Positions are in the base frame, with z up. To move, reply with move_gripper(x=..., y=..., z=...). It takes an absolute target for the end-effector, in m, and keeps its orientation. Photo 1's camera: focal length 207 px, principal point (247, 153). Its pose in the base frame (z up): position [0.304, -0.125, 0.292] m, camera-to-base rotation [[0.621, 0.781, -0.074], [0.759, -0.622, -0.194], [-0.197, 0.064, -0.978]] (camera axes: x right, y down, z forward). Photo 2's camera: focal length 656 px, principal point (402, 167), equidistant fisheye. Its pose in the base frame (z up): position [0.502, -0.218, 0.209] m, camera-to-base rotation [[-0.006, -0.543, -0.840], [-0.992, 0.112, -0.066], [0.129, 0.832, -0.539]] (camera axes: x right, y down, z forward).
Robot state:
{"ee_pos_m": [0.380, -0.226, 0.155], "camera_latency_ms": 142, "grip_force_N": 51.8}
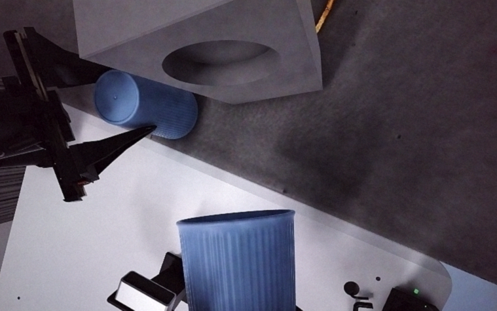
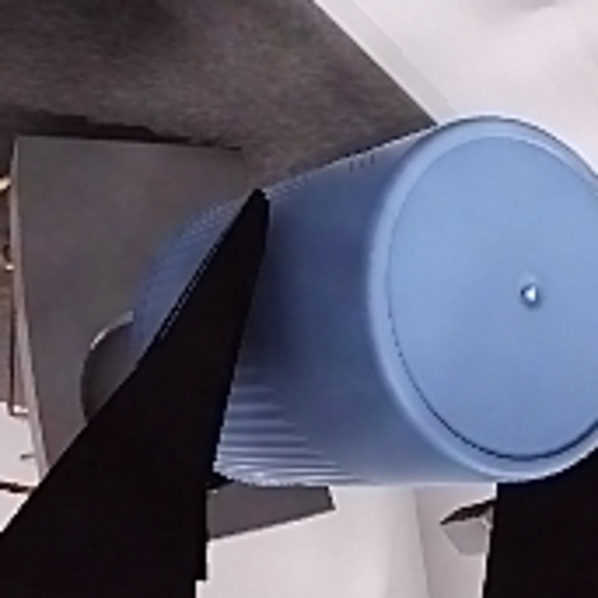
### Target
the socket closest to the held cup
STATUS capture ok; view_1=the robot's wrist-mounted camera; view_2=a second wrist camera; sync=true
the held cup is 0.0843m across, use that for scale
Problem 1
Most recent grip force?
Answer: 51.8 N

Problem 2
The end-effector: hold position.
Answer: move_gripper(x=0.380, y=-0.226, z=0.155)
